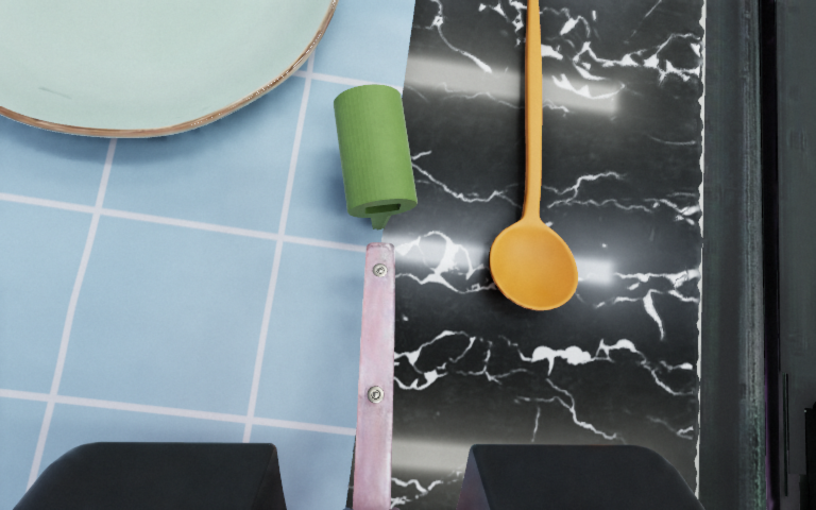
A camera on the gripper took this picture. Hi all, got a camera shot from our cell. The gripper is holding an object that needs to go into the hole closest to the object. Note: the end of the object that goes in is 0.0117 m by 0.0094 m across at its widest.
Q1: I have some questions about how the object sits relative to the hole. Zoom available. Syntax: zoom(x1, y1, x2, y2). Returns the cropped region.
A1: zoom(320, 170, 500, 350)
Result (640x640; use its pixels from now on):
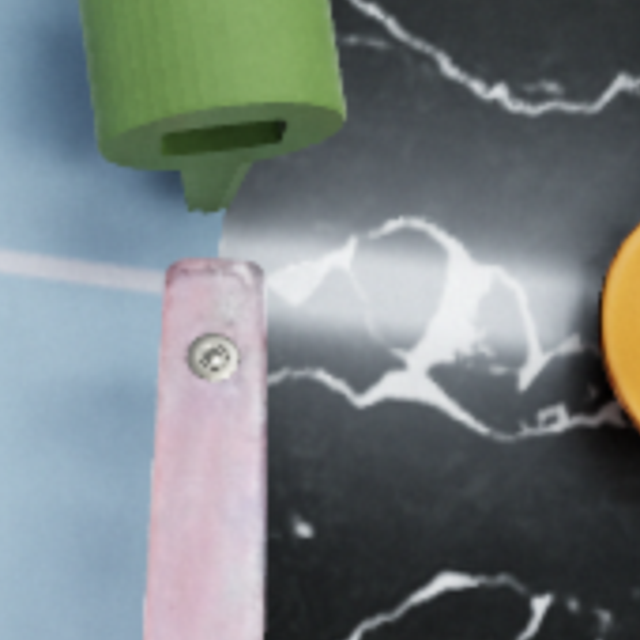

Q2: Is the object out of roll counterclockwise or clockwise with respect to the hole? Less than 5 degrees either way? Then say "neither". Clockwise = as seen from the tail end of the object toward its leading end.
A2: neither

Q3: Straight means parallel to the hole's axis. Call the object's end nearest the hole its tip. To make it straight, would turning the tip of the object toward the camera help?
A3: Yes

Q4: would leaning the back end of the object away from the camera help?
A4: yes

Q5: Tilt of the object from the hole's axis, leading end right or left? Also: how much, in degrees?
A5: Right, 8.5 degrees

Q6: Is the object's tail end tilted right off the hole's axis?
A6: No

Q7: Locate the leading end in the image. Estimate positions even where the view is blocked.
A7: (216, 273)

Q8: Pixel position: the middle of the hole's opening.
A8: (223, 138)

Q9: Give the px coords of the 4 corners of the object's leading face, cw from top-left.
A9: (167, 252), (266, 255), (263, 293), (168, 290)

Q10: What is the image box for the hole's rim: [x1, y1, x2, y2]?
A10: [159, 117, 289, 158]

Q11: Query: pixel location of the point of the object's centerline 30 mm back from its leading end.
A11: (207, 531)

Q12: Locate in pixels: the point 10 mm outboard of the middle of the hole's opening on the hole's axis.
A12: (235, 225)

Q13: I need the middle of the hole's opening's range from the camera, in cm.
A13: 19.8 cm

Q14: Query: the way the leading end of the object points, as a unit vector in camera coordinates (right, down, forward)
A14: [0.00, -0.88, 0.47]

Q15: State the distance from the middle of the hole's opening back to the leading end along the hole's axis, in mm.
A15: 15.1 mm

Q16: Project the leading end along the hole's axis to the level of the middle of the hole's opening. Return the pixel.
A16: (197, 141)
